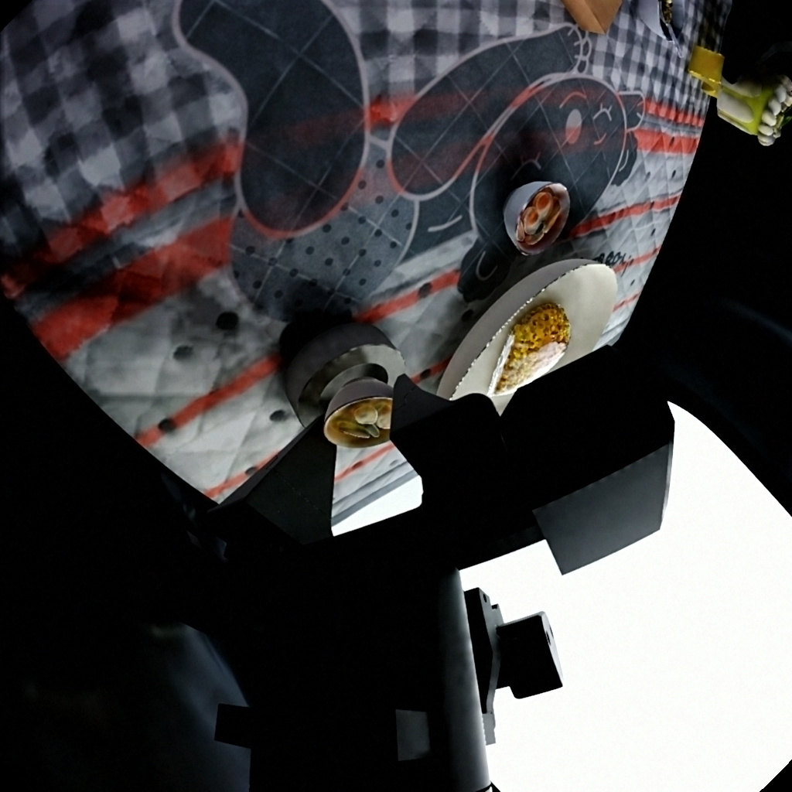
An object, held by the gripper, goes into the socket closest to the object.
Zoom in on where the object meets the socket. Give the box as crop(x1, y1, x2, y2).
crop(290, 310, 430, 450)
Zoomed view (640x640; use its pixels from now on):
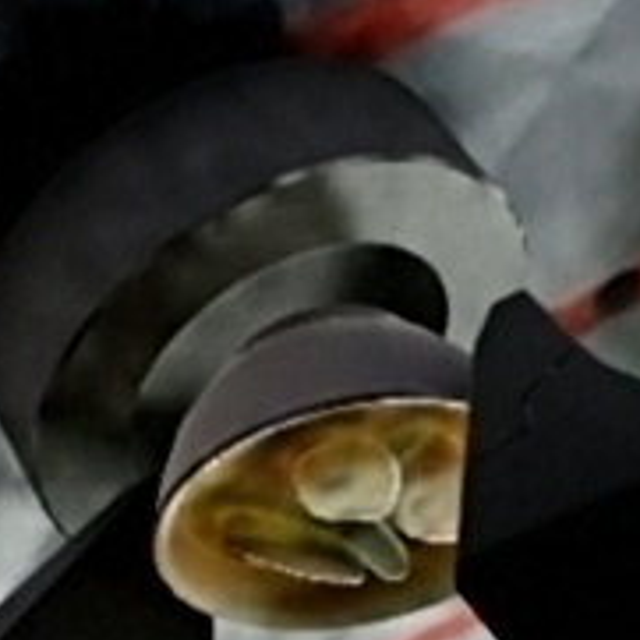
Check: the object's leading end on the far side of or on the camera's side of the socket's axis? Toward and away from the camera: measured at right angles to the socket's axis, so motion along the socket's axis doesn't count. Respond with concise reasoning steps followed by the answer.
Leading end at (325, 369), socket at (293, 382)
Gap along the axis ≈ 4.6 mm
Pushed straight in, it lands at (306, 341)
Its miss has a component of 26.8 px towards the camera
Scale that way ≈ 5.25 px/mm
Offset = 26.8 / 5.25 = 5.1 mm
Final answer: camera's side
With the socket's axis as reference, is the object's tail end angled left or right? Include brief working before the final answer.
Leading end at (325, 369)
20 mm back along its center line: (359, 524)
If it were straight, that would be at (419, 503)
The difference has a component of 60.7 px left
At about 9.92 px/mm, that's 60.7 / 9.92 = 6.1 mm
Its tail end leans asin(6.1 / 20) = 18° that way, so its leading end points right
Final answer: left
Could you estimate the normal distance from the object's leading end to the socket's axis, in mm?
6.3 mm
